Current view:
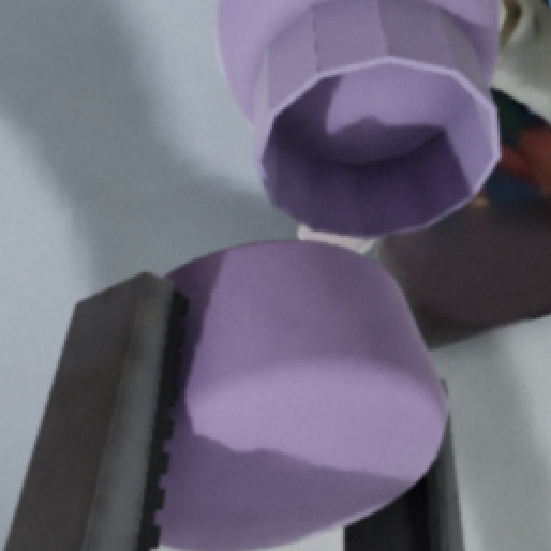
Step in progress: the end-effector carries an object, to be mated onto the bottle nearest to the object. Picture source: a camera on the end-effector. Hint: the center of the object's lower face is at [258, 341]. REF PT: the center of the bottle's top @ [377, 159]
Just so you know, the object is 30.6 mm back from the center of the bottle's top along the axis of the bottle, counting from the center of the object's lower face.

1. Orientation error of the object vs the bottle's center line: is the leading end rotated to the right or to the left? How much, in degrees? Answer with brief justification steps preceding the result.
Leading end at [258, 341]
20 mm back along its center line: [280, 441]
If it were straight, that would be at [258, 446]
The difference has a component of 23.2 px to the right
At about 6.05 px/mm, that's 23.2 / 6.05 = 3.8 mm
Its rear end leans asin(3.8 / 20) = 11° that way, so its leading end points to the left
Answer: left, 11°
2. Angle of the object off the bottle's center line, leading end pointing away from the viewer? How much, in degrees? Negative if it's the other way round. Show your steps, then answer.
If it were straight, the object would be seen about 58° from end-on
It's seen about 56° from end-on
Its rear end leans 58 - 56 = 2° toward the viewer, so its leading end points away from the viewer
Answer: 2
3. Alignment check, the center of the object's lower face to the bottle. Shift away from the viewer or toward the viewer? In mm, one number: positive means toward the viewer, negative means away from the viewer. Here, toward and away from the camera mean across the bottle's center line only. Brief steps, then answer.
Leading end at [258, 341], bottle at [377, 159]
Gap along the axis ≈ 30.6 mm
Pushed straight on, it lands at [259, 218]
Its miss has a component of 50.5 px away from the viewer
Scale that way ≈ 3.33 px/mm
Offset = 50.5 / 3.33 = 15.2 mm
Answer: 15.2
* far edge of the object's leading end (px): [273, 415]
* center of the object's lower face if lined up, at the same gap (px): [398, 282]
